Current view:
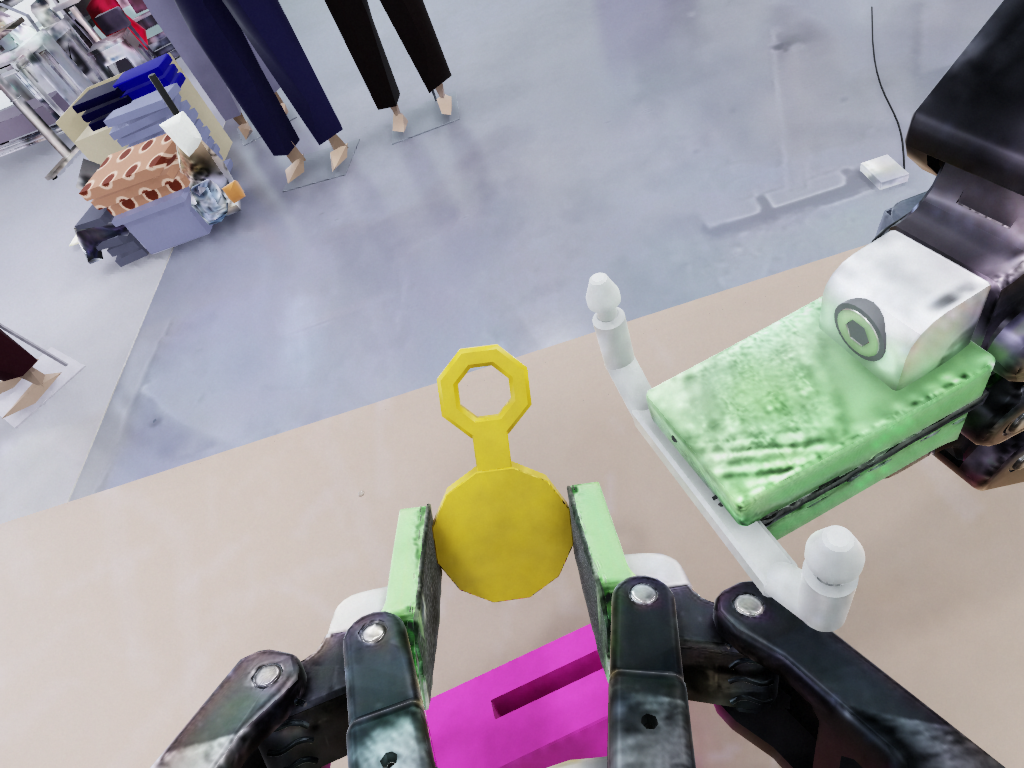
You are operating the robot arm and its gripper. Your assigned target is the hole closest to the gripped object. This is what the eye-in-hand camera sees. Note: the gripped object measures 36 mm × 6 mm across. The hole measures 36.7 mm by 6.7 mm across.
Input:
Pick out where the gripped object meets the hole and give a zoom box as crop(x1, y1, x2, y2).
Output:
crop(220, 218, 770, 768)
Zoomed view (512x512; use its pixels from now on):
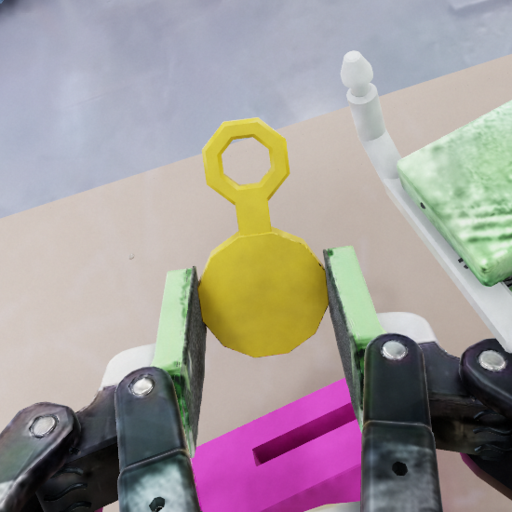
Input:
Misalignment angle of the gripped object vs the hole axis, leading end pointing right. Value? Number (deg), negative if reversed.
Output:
-17
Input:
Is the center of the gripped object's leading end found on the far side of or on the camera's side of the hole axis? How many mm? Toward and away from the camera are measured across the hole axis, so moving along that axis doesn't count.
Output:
far side, 0.3 mm
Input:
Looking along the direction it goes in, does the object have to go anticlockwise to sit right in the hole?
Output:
Yes
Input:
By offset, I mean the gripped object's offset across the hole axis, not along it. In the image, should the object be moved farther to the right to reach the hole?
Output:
No
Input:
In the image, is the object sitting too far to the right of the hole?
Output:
Yes
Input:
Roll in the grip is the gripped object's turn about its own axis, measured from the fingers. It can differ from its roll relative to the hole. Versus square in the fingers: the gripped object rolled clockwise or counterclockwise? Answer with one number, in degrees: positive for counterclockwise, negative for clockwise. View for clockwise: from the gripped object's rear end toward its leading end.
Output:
0
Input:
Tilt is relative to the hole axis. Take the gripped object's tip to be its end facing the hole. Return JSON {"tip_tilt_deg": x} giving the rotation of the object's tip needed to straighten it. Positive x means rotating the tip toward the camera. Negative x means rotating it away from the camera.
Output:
{"tip_tilt_deg": -11}
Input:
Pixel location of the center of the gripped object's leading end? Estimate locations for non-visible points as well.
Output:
(271, 350)
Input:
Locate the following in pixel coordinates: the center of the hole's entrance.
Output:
(307, 432)
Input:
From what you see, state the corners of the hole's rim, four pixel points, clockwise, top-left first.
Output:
(252, 448), (357, 399), (364, 415), (255, 466)
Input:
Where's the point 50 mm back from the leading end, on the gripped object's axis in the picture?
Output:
(248, 182)
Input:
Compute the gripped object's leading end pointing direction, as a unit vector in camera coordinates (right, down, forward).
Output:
[0.12, 0.98, 0.15]
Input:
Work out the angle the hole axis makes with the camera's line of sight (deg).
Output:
42°
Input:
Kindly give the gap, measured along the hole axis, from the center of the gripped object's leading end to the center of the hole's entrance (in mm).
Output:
34.5 mm
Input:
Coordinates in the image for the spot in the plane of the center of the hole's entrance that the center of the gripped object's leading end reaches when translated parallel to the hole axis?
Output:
(309, 430)
